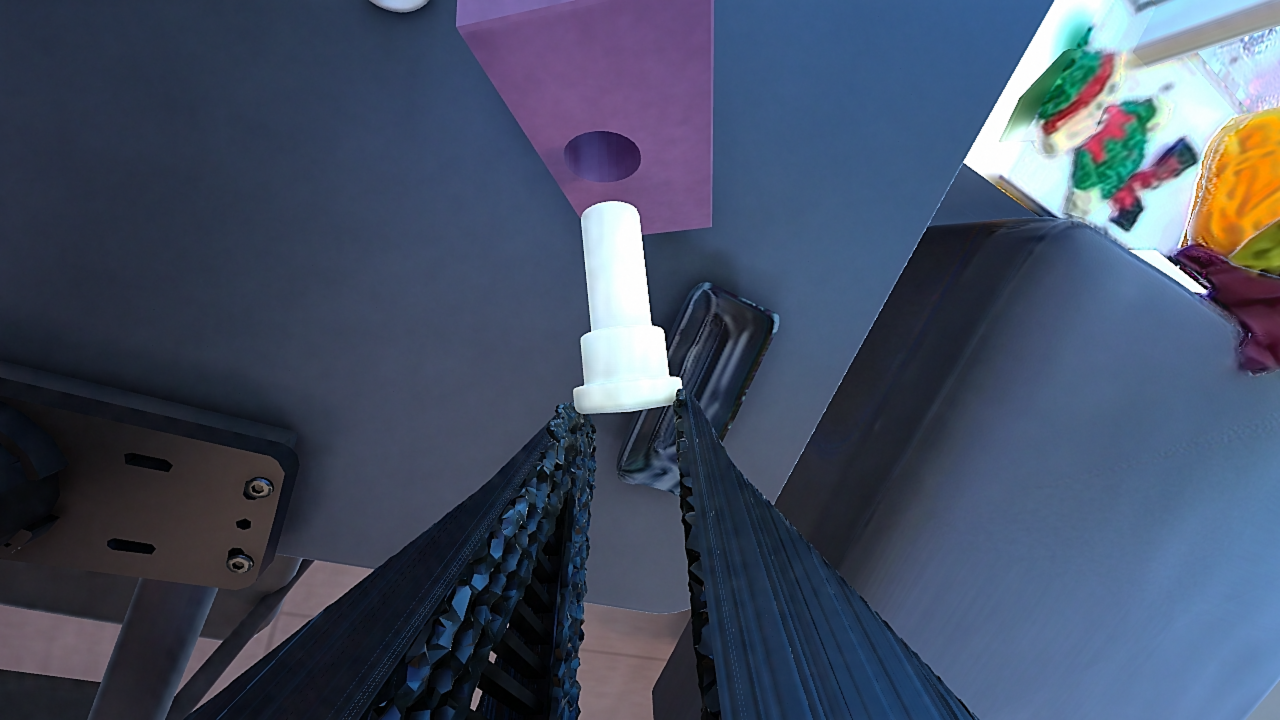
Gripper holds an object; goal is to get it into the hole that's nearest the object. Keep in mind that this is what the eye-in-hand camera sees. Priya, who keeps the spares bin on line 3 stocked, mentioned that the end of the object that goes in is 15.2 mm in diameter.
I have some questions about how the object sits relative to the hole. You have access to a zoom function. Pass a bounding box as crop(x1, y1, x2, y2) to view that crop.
crop(380, 0, 800, 420)
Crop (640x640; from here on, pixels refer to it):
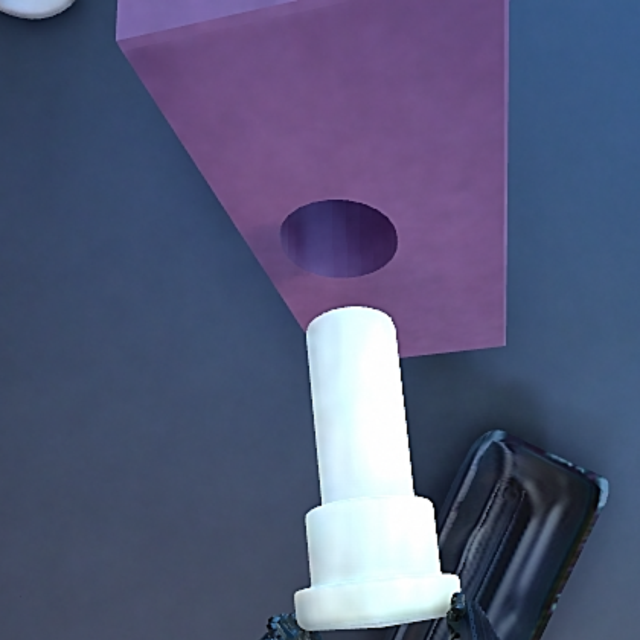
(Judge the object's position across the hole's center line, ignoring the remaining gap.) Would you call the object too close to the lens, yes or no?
Yes
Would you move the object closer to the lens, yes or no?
No
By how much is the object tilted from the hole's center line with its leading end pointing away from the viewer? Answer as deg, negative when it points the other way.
-2
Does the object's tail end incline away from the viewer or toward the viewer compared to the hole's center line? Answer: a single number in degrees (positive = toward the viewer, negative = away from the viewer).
-2
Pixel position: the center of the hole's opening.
[339, 242]
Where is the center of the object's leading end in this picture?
[350, 327]
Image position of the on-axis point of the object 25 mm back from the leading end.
[364, 468]
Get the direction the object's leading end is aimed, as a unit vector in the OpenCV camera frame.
[-0.11, -0.99, 0.12]
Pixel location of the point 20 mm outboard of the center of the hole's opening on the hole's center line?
[340, 346]
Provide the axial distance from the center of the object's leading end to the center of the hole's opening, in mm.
17.5
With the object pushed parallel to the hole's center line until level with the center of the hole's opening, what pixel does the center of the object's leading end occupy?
[348, 234]
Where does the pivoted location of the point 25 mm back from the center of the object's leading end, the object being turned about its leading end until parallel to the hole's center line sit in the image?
[353, 468]
